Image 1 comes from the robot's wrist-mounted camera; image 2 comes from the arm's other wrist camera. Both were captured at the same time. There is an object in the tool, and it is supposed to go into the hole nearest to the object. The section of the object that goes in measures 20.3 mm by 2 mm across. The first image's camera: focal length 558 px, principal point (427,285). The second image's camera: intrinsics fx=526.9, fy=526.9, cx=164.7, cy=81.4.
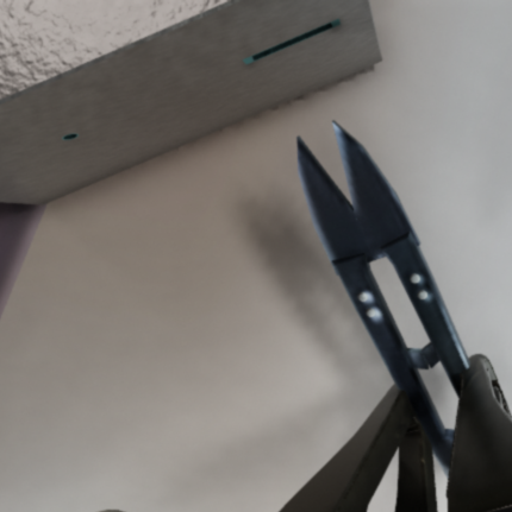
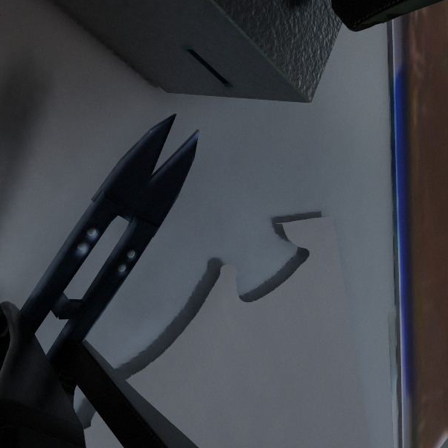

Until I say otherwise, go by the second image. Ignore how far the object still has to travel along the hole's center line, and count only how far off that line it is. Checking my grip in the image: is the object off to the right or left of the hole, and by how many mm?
Right, 1.5 mm

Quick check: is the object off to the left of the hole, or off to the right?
It's off to the right.

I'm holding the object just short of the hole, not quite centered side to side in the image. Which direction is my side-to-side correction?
Leftward.

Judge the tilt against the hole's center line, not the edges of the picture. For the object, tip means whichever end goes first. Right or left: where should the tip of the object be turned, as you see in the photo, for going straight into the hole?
left

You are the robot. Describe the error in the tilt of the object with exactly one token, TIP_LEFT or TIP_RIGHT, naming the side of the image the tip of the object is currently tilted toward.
TIP_RIGHT

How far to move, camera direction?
5.8 mm away from the camera.

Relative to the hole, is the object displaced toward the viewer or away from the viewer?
Toward the viewer

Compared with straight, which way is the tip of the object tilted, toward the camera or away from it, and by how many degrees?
Toward the camera, 12°

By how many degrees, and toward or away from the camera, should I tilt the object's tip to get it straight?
12 degrees, away from the camera.

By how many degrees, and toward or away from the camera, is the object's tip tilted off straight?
12 degrees, toward the camera.
